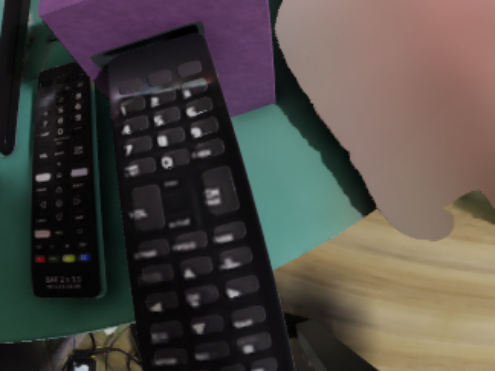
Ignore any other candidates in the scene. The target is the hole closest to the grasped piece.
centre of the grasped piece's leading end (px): [157, 53]
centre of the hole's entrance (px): [151, 51]
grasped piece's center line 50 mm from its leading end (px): [178, 154]
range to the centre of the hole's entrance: 16.6 cm
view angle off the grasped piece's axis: 53 degrees

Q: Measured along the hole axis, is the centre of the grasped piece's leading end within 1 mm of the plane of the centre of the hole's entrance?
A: yes
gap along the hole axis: 0.1 mm
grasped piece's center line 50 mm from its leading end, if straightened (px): [178, 154]
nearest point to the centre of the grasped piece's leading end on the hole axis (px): [151, 52]
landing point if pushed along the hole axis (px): [157, 53]

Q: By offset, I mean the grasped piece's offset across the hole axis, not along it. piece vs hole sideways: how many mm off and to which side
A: 2.8 mm, right

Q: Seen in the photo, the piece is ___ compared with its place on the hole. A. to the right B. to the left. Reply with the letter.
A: A

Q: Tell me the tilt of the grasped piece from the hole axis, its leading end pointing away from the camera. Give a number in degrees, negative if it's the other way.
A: 0
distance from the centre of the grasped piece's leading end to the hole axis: 3.6 mm
